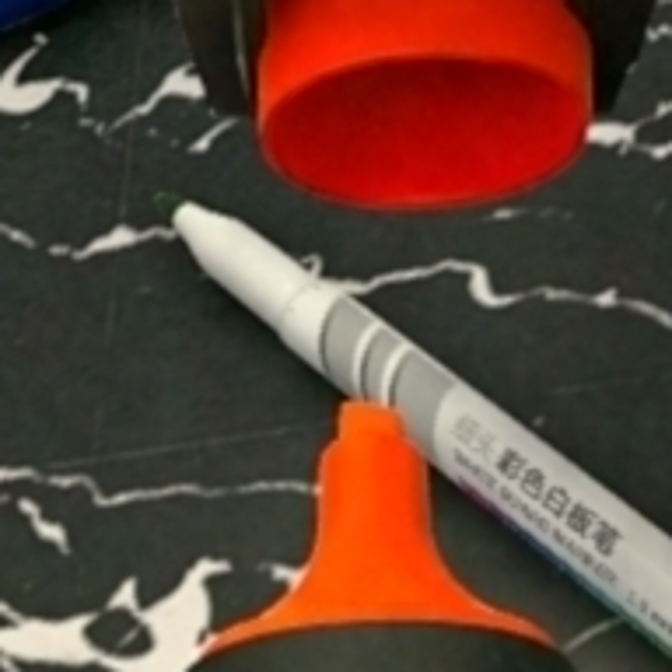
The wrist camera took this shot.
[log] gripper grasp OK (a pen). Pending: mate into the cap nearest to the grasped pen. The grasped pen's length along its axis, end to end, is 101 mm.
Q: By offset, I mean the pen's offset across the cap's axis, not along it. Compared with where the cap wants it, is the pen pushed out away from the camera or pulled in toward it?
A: Pushed out
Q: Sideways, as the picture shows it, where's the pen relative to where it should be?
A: Too far left
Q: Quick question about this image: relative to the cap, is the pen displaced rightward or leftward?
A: It's displaced leftward.
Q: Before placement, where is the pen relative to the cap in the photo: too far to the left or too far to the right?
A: It's too far to the left.
